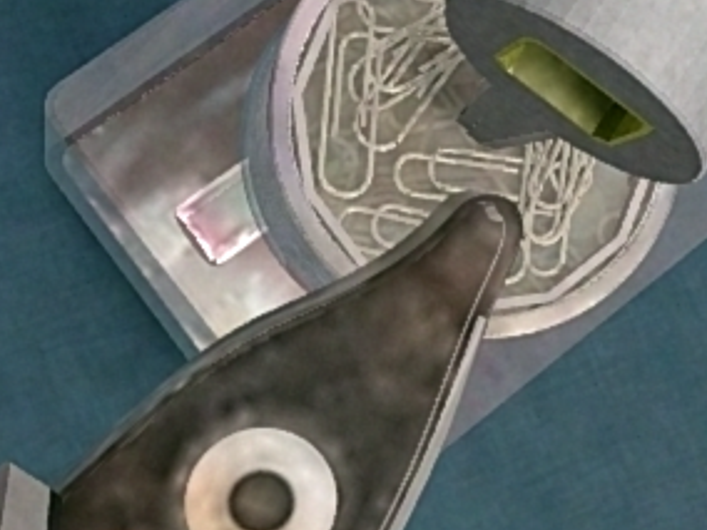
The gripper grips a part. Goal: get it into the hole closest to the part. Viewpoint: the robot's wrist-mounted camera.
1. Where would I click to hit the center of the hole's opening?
(570, 93)

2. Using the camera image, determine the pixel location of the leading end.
(502, 197)

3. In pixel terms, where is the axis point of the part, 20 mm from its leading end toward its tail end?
(394, 334)

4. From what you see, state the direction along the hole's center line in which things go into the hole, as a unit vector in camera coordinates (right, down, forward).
[0.56, -0.81, 0.17]

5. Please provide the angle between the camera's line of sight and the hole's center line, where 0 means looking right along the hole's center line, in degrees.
72

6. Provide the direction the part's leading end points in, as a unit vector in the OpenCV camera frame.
[0.62, -0.78, 0.03]

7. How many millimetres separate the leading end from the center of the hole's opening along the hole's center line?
14 mm

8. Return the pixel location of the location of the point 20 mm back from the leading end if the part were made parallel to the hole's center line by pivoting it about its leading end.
(404, 340)

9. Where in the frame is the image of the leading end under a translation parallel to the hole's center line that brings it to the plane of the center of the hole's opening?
(569, 100)

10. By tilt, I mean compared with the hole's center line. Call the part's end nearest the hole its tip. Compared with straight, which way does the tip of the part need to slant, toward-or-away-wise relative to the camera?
Away from the camera

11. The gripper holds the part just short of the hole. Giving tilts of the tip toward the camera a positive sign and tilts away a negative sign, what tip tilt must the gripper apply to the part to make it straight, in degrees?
-8°

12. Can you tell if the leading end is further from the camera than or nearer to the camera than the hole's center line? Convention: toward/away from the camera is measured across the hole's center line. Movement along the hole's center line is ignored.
Further

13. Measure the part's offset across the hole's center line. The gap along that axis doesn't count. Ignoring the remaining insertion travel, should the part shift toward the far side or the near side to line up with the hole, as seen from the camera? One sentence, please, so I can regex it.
It should shift toward the near side.

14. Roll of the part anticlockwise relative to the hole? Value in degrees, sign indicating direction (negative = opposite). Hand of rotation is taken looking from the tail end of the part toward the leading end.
-3

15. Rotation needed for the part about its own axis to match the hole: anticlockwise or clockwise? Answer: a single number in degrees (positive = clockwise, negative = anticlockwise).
-3

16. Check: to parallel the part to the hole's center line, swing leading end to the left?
Yes

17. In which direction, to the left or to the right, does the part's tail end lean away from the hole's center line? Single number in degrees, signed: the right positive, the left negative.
-4

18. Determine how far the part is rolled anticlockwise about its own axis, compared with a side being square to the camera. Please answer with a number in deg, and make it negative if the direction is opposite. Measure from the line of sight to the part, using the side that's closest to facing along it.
-13
